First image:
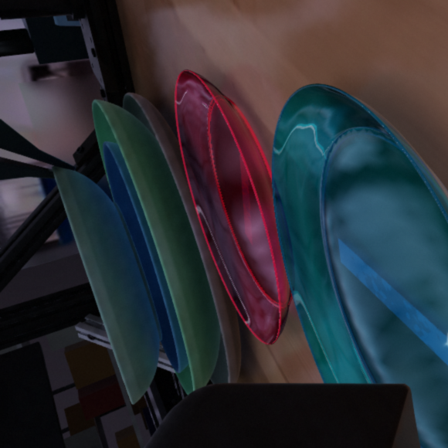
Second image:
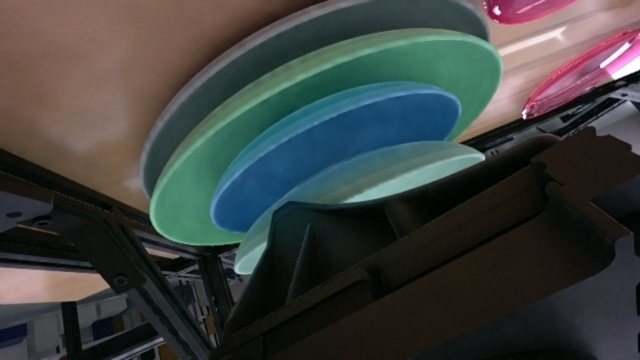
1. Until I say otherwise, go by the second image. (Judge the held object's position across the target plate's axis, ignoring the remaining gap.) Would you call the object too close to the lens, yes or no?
No

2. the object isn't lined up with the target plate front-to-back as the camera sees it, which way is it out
back, away from the camera

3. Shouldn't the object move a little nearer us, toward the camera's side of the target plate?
Yes
